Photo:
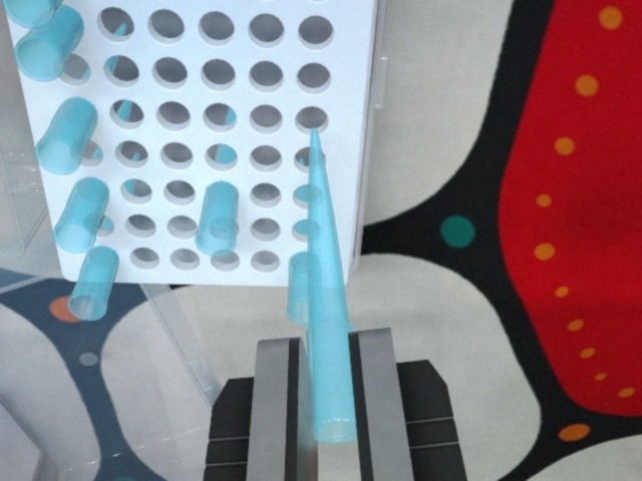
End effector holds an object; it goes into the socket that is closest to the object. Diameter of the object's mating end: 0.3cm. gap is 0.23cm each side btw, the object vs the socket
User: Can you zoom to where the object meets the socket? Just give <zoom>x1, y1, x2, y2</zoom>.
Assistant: <zoom>230, 70, 410, 250</zoom>
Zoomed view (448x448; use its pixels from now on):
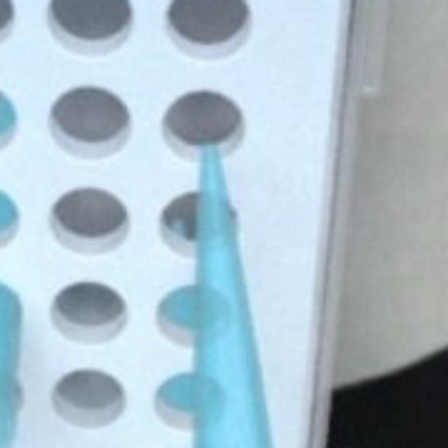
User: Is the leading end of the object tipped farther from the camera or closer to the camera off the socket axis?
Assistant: closer
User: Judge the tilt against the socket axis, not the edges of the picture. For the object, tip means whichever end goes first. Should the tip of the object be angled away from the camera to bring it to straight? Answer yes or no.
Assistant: yes
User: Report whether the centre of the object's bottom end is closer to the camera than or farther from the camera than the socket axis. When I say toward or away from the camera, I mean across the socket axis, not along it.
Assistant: closer
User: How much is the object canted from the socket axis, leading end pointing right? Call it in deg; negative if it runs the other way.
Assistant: -2
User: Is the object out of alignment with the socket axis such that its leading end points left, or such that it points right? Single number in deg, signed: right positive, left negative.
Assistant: -2
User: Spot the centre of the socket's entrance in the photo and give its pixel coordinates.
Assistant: (203, 129)
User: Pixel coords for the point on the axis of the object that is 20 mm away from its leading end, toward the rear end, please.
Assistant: (222, 316)
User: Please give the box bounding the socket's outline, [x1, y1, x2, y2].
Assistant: [163, 92, 244, 165]
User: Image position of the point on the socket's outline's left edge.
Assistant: (162, 130)
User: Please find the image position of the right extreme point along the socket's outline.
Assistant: (244, 128)
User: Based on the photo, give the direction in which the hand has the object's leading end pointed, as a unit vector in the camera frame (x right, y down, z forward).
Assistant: [-0.06, -0.78, 0.62]
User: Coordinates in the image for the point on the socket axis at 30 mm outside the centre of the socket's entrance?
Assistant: (207, 306)
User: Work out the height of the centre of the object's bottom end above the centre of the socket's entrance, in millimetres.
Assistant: 7.1
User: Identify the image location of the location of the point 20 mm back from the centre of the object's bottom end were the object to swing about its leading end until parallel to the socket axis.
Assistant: (212, 268)
